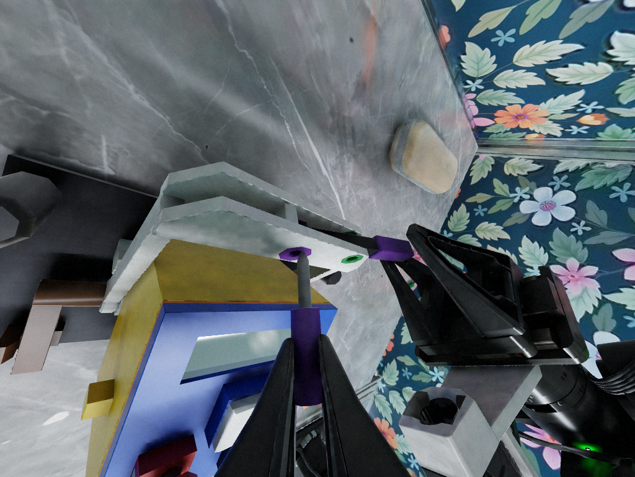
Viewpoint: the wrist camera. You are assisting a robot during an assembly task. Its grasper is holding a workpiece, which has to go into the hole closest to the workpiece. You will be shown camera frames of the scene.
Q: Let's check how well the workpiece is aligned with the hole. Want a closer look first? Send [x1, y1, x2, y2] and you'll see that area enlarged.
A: [250, 200, 350, 300]
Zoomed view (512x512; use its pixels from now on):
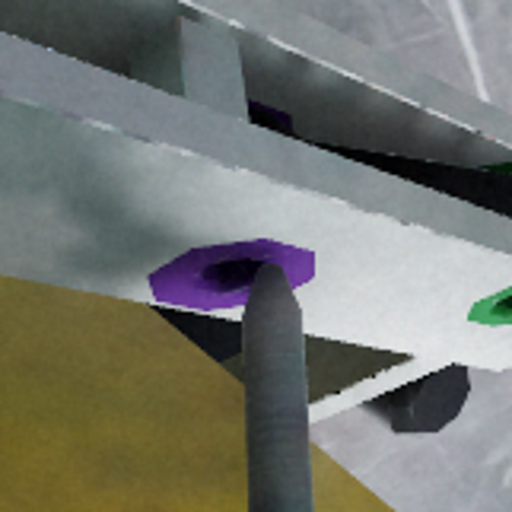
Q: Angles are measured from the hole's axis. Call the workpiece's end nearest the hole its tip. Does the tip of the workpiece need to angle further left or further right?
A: Further left
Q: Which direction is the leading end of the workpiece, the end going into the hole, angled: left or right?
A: right
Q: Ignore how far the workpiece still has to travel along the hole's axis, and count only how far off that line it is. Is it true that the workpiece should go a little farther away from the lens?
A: Yes
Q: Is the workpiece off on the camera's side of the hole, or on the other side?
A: the camera's side
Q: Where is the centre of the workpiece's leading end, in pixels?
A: (270, 266)
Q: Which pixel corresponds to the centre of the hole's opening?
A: (233, 276)
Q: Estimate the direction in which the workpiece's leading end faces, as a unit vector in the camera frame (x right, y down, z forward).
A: [-0.07, -0.91, 0.41]
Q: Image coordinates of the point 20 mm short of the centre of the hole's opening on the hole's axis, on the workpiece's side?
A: (259, 468)
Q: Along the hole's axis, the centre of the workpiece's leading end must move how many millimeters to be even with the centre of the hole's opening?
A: 1.1 mm
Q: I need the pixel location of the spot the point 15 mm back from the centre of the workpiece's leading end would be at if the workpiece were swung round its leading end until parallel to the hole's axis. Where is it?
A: (292, 411)
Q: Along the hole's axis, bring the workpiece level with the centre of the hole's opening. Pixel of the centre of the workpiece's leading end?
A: (268, 256)
